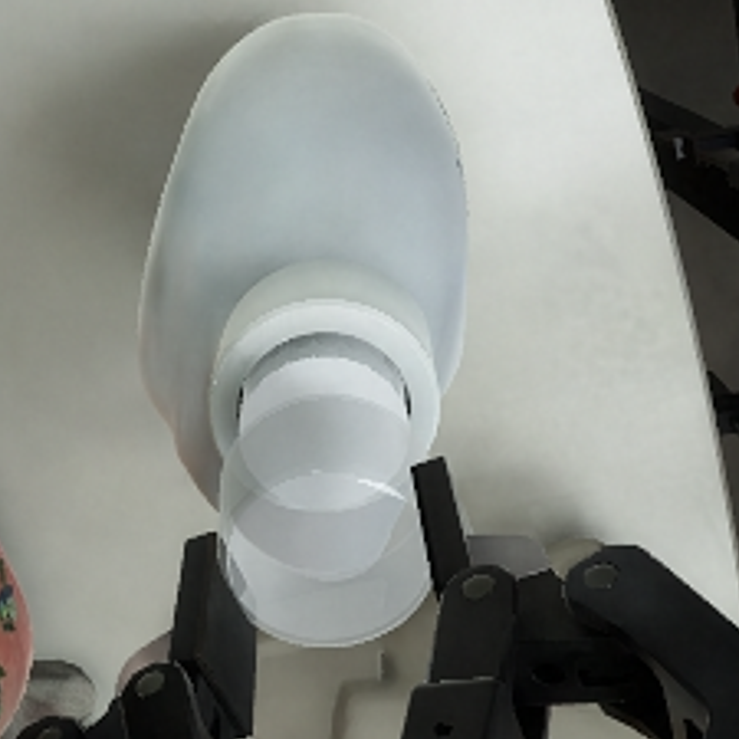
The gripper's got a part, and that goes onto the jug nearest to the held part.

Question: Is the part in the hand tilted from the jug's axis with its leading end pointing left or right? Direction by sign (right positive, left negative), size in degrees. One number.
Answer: 0
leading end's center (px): [326, 488]
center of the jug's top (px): [324, 436]
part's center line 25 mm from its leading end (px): [330, 561]
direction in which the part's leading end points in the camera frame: [-0.05, -0.55, 0.83]
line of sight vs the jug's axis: 28°
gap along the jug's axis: 23.7 mm
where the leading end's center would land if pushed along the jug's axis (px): [324, 436]
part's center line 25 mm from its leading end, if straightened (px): [329, 556]
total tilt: 3°
